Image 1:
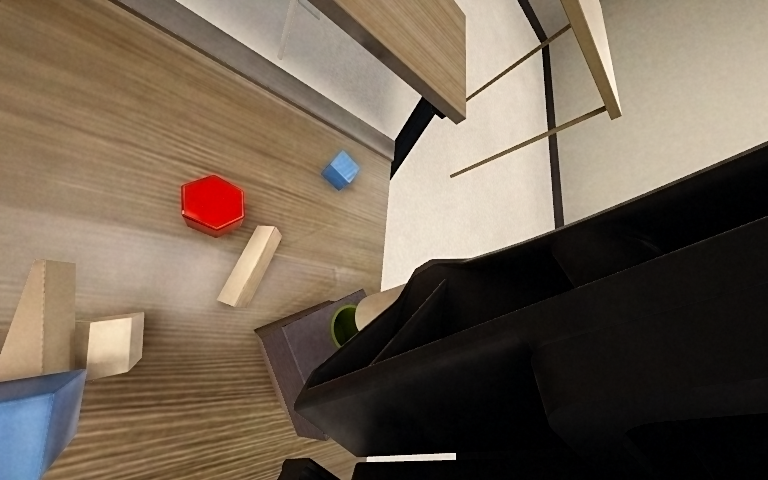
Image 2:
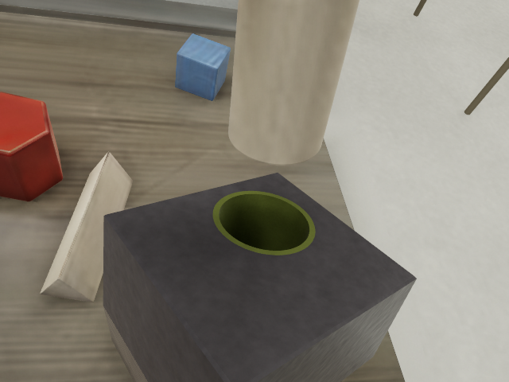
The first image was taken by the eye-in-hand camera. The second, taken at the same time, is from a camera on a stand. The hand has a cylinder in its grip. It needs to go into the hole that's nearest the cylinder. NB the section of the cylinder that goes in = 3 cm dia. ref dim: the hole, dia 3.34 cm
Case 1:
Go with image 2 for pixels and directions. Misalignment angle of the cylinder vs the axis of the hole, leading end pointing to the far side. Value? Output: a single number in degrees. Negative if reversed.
11
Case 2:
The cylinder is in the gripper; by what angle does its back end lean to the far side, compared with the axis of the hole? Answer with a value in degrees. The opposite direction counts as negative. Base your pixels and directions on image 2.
-11
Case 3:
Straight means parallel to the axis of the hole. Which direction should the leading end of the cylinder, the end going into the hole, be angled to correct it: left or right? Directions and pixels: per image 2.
left
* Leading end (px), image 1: x=373, y=316
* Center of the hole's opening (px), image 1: x=352, y=328
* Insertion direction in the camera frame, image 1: [-0.64, 0.46, 0.61]
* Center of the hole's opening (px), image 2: x=264, y=219
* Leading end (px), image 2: x=274, y=137
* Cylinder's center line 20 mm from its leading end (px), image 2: x=284, y=79
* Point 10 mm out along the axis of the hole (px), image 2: x=270, y=196
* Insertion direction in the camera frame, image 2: [-0.20, 0.83, 0.52]
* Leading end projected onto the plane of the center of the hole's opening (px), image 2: x=254, y=218
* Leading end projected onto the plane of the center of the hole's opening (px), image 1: x=348, y=327
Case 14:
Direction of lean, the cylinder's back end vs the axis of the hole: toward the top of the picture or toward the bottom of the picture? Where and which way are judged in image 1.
Down
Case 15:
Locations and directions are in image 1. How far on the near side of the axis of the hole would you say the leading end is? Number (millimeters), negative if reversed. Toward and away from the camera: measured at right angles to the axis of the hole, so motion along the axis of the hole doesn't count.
3
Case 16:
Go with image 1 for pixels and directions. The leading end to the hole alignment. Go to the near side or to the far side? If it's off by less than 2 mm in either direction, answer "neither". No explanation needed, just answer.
Far side
